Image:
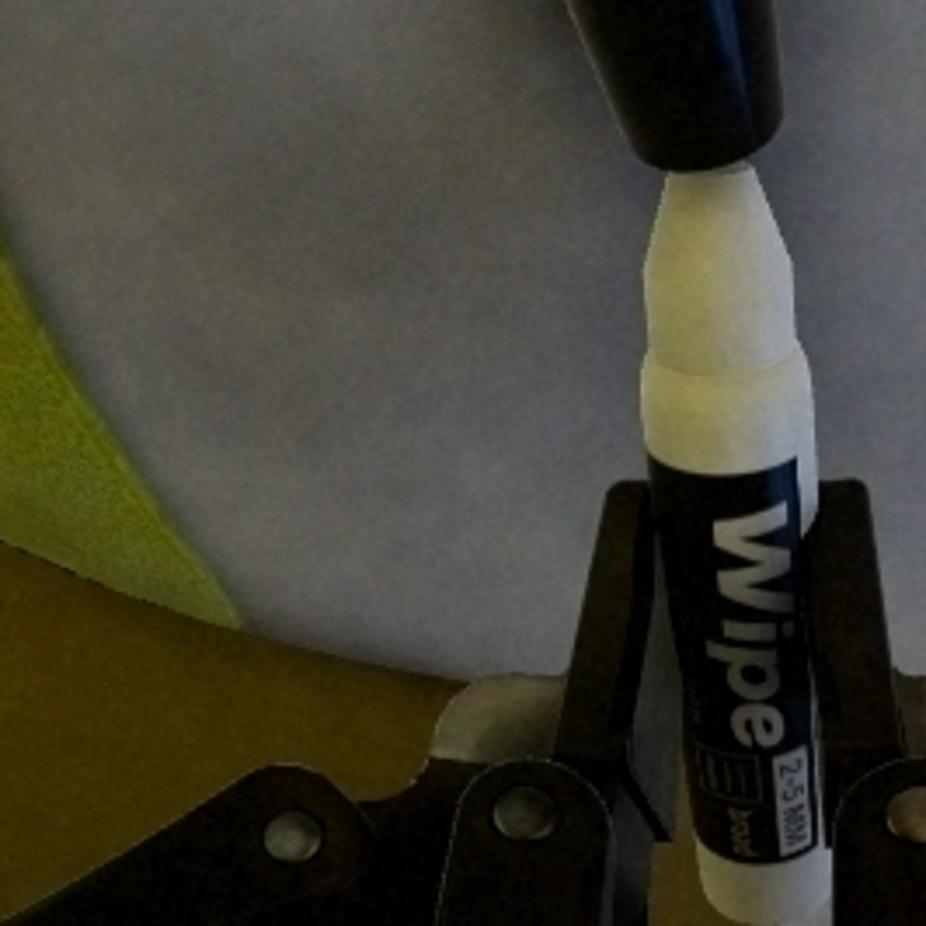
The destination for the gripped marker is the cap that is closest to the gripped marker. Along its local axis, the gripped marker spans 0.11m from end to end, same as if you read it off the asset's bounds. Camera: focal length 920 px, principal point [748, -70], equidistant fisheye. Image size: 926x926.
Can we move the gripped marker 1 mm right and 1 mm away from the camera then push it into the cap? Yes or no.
No. Tilt the gripped marker's tail end 11° right and 26° away from the camera, pivoting on its leading end. Then make that move, and slide it straight in.
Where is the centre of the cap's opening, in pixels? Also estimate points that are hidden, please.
[705, 119]
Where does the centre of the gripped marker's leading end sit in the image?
[710, 167]
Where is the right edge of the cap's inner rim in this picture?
[781, 99]
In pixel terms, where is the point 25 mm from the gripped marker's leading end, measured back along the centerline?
[726, 404]
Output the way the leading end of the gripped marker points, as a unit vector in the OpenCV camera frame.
[-0.06, -1.00, 0.06]
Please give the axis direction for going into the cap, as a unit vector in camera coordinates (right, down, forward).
[-0.18, -0.90, -0.39]
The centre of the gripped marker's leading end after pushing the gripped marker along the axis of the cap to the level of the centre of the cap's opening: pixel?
[699, 125]
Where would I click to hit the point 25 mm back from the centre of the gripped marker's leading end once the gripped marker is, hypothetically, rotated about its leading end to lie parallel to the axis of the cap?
[757, 337]
